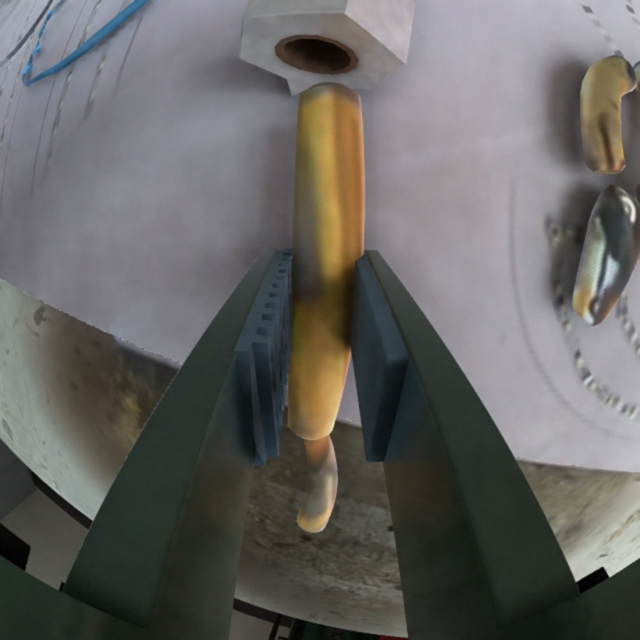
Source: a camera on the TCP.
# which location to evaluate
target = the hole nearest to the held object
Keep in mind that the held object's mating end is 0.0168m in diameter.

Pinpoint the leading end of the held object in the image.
(331, 89)
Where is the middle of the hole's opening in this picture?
(316, 56)
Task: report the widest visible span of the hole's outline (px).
70
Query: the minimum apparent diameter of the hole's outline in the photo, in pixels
31
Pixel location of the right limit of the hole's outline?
(350, 63)
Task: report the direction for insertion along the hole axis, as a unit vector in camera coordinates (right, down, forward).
[0.18, -0.94, -0.29]
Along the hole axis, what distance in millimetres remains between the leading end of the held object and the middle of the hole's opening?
7.3 mm
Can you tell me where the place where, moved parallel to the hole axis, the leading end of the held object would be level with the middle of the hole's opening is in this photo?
(336, 67)
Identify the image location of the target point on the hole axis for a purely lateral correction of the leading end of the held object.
(310, 79)
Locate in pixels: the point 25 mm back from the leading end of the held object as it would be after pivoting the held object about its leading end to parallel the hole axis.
(313, 177)
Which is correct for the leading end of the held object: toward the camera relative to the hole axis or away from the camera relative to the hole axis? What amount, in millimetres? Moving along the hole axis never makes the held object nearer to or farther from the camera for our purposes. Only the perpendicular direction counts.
4.3 mm away
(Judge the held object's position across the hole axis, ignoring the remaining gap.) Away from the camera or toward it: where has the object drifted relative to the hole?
Away from it
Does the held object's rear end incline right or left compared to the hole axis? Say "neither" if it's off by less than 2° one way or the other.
Right
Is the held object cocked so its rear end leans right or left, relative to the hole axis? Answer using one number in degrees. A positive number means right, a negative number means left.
7
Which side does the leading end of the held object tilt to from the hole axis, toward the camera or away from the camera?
Away
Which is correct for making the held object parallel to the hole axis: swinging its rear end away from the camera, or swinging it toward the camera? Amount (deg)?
2° away
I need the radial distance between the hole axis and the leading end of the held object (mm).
7.1
